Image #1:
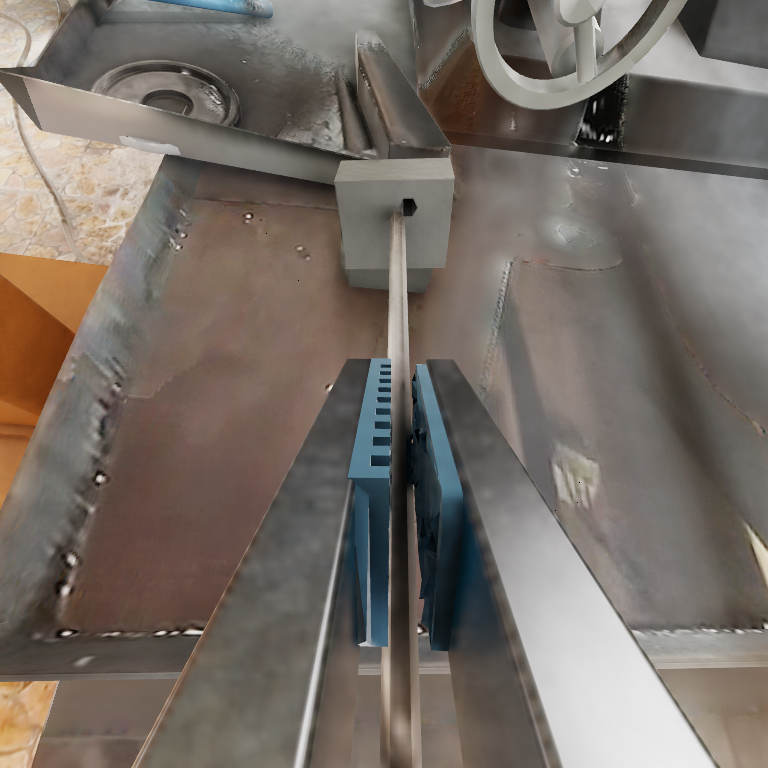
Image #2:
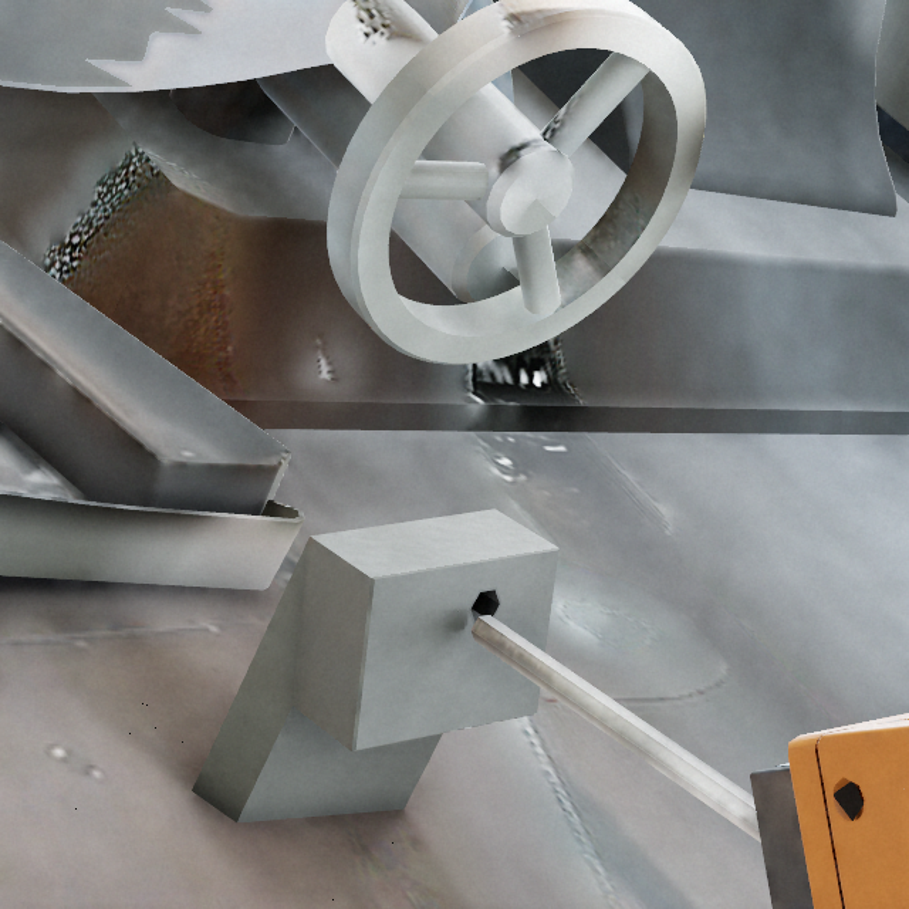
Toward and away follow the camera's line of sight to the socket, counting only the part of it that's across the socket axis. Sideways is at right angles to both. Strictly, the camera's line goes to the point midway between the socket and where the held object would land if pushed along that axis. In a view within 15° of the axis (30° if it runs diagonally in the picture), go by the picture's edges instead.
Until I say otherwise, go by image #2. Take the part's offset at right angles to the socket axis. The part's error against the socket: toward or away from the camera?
Toward

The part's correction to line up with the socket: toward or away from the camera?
Away

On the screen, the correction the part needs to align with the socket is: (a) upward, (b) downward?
(a) upward

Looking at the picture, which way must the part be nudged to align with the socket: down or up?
Up

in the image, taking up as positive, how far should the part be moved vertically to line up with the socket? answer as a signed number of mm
+3.8 mm

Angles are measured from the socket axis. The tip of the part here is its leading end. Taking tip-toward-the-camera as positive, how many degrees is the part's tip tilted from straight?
1.7 degrees
